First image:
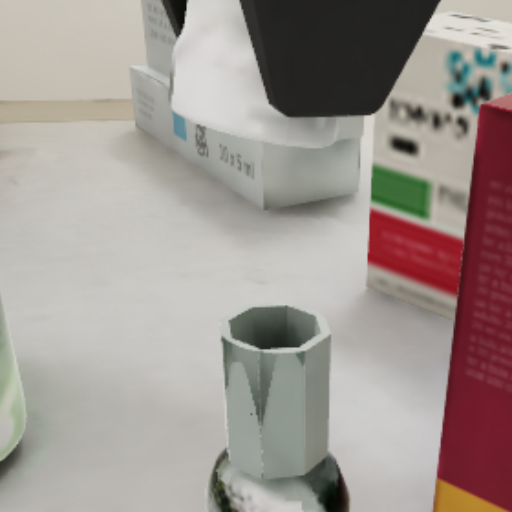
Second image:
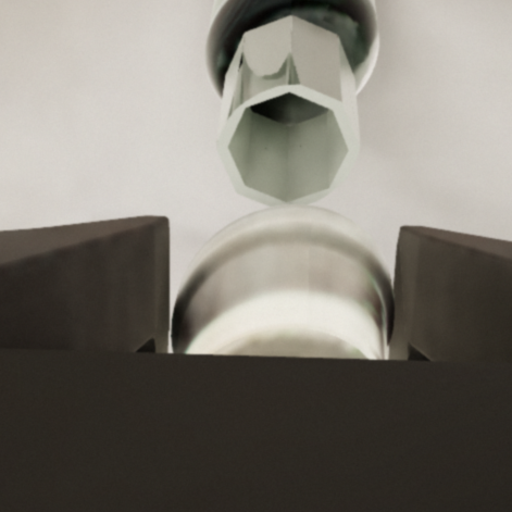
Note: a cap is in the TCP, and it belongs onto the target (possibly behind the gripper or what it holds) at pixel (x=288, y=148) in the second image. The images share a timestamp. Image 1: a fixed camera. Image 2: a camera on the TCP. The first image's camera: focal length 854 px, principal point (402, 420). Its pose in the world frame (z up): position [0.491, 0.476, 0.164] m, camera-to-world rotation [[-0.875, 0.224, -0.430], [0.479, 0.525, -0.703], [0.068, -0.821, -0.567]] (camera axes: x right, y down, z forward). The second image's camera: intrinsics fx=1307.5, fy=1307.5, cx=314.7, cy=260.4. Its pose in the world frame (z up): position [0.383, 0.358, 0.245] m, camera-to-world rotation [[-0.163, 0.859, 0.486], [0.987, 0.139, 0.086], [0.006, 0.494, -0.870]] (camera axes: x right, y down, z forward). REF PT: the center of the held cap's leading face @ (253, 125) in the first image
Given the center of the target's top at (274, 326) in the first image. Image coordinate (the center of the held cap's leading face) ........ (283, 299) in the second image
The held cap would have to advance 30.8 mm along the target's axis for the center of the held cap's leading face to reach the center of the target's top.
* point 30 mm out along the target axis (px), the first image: (271, 128)
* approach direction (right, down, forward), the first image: [-0.07, 0.82, 0.57]
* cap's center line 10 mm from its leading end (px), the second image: (282, 336)
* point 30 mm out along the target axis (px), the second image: (285, 273)
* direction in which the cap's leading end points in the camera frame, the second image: [-0.01, -0.32, 0.95]
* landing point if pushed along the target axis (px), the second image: (287, 168)
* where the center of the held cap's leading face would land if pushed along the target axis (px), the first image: (259, 330)
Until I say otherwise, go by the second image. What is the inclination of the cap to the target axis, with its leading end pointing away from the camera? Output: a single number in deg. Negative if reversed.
+11
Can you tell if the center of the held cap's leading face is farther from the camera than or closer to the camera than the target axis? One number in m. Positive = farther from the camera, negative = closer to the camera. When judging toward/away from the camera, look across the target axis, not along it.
+0.0027
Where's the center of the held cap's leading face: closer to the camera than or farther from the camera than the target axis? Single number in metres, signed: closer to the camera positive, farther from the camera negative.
-0.0027
